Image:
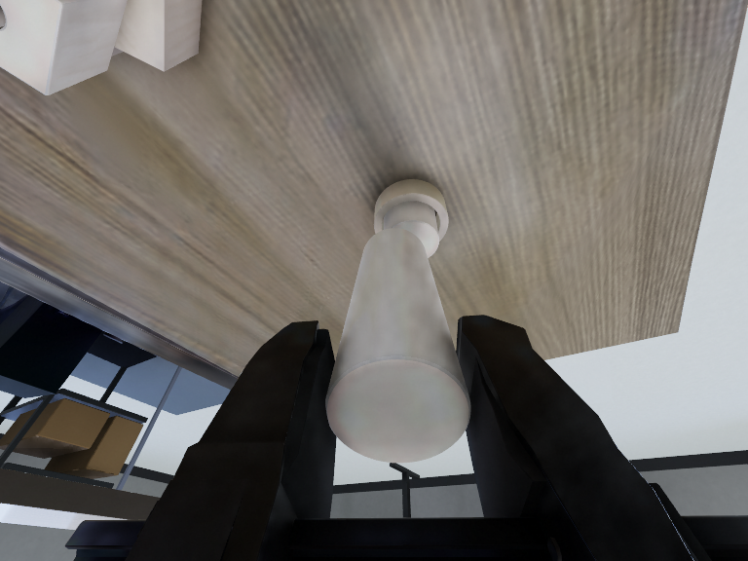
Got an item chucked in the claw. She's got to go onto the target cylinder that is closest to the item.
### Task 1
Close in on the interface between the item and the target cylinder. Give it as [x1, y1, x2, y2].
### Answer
[180, 151, 590, 561]
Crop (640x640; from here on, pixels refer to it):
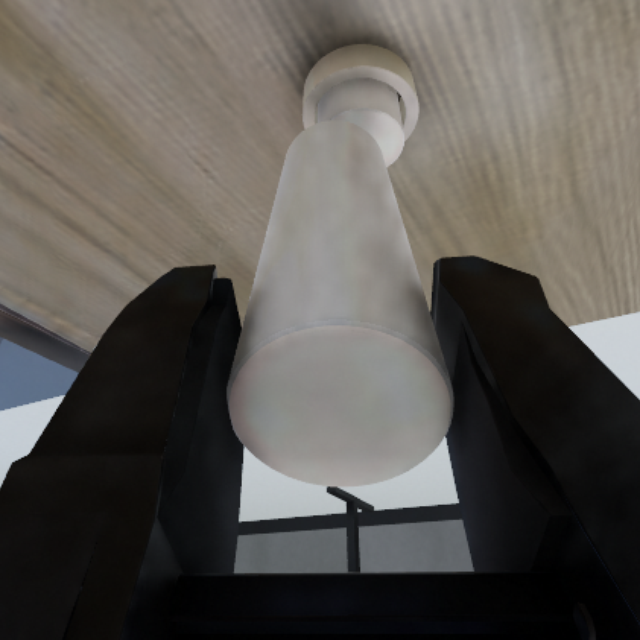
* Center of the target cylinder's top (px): (360, 145)
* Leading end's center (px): (333, 168)
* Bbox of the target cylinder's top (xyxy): [317, 109, 405, 176]
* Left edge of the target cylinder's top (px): (316, 147)
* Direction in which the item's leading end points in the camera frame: [0.05, -0.42, 0.91]

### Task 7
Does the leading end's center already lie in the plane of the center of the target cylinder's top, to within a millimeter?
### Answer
No
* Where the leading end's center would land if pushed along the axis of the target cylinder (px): (333, 130)
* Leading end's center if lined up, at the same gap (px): (363, 183)

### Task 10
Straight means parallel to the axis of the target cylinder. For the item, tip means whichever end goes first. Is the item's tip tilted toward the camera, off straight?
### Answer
No.

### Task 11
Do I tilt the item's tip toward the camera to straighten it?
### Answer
Yes.

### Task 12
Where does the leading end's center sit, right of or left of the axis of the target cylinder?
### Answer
Left

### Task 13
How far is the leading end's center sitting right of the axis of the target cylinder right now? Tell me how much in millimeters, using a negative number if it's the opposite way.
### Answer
-8.6

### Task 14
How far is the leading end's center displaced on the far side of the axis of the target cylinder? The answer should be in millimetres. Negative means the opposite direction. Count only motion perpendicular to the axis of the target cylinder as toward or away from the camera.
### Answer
-6.6

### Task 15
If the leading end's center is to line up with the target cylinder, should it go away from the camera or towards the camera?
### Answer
Away
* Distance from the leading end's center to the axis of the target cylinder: 10.9 mm
